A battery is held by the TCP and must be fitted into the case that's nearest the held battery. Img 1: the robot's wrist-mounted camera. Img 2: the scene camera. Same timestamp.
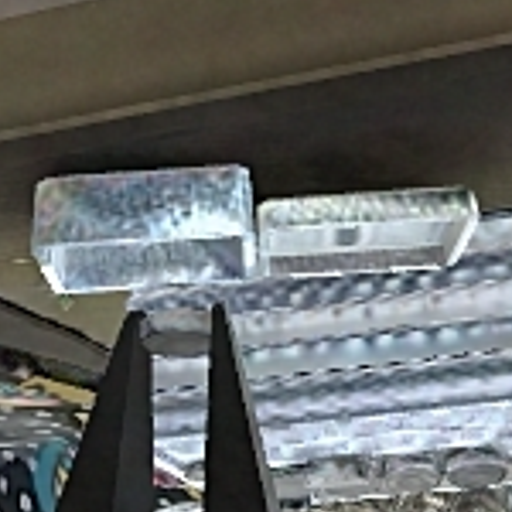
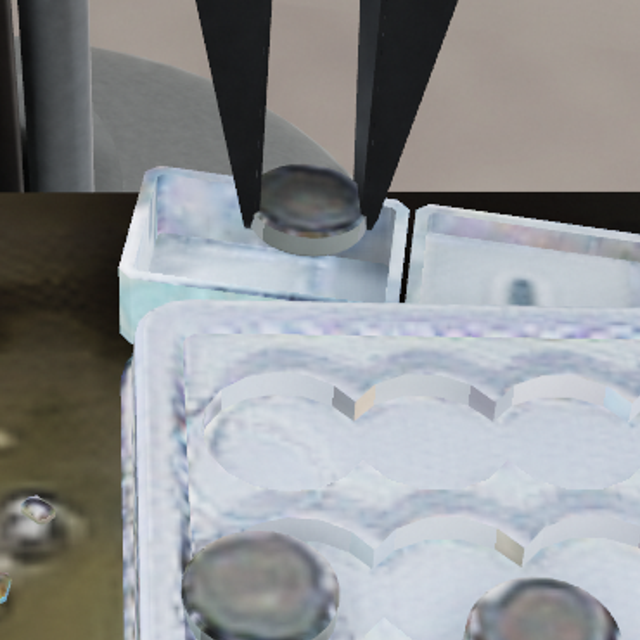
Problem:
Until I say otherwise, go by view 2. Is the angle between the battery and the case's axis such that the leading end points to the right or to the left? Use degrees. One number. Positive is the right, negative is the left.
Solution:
0

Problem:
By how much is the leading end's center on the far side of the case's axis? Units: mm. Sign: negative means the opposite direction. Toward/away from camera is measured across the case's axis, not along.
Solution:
-4.6

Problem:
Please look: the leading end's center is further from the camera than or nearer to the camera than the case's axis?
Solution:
nearer

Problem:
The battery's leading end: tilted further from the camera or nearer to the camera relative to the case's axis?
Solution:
nearer

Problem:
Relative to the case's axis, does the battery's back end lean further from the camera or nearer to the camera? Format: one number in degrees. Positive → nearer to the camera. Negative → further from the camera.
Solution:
-2
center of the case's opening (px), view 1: (149, 264)
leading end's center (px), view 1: (183, 319)
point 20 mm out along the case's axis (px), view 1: (150, 439)
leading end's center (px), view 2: (307, 224)
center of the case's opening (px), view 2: (269, 237)
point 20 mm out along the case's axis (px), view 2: (279, 66)
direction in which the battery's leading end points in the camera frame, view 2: [-0.14, 0.65, 0.74]
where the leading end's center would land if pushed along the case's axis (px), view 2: (303, 271)
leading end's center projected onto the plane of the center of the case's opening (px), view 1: (181, 273)
